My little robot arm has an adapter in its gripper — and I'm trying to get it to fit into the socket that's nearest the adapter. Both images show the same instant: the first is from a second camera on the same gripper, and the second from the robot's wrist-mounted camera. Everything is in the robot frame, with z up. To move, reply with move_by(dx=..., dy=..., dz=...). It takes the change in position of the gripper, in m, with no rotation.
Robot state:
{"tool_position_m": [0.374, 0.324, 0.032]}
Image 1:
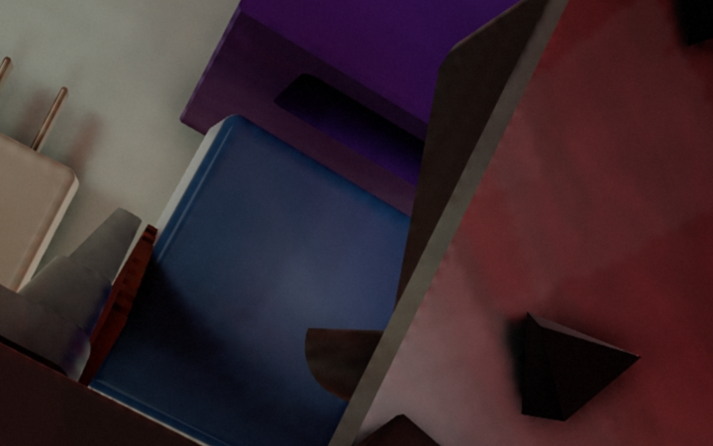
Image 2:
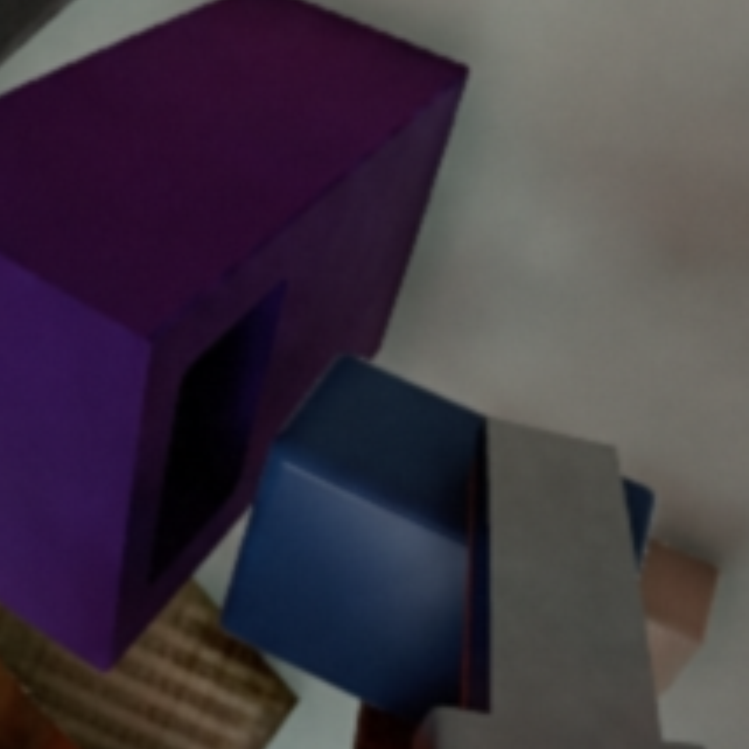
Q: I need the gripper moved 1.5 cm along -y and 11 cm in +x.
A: move_by(dx=0.110, dy=-0.015, dz=0.000)
